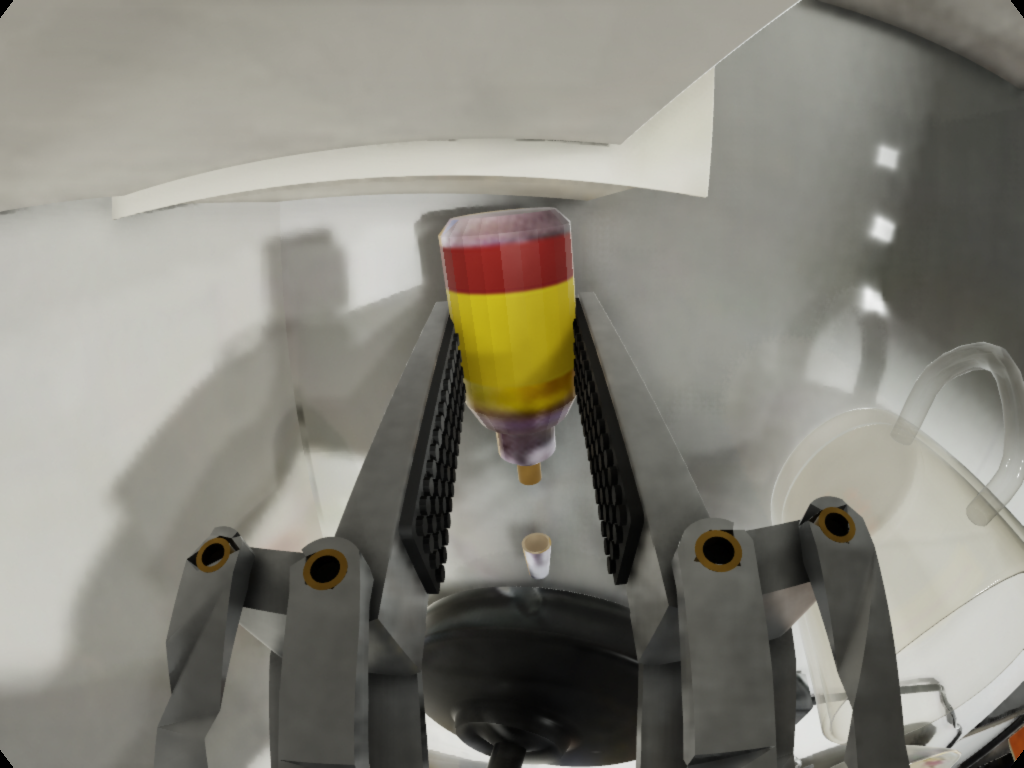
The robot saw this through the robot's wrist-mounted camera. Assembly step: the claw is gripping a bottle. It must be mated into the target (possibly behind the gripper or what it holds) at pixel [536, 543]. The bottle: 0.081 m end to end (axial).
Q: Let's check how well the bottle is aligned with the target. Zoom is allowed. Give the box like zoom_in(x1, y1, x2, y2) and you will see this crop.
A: zoom_in(460, 400, 670, 610)
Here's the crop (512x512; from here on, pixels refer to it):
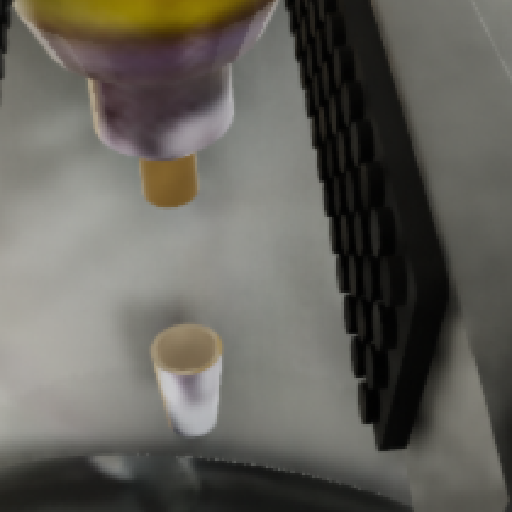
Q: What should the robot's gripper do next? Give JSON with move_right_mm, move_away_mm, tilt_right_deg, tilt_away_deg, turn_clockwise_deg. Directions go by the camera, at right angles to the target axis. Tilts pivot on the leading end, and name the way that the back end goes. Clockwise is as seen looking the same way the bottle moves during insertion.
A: {"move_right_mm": 0.2, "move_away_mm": -0.2, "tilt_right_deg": 0, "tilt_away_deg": 1, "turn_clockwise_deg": 0}
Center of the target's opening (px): (186, 348)
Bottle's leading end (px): (170, 189)
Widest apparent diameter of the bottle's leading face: 56 px
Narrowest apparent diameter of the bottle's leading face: 35 px
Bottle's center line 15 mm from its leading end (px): (161, 94)
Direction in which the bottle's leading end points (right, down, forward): [0.10, 0.90, 0.43]
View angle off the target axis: 44°
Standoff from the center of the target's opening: 30.0 mm
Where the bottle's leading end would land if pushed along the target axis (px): (184, 348)
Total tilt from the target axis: 1°
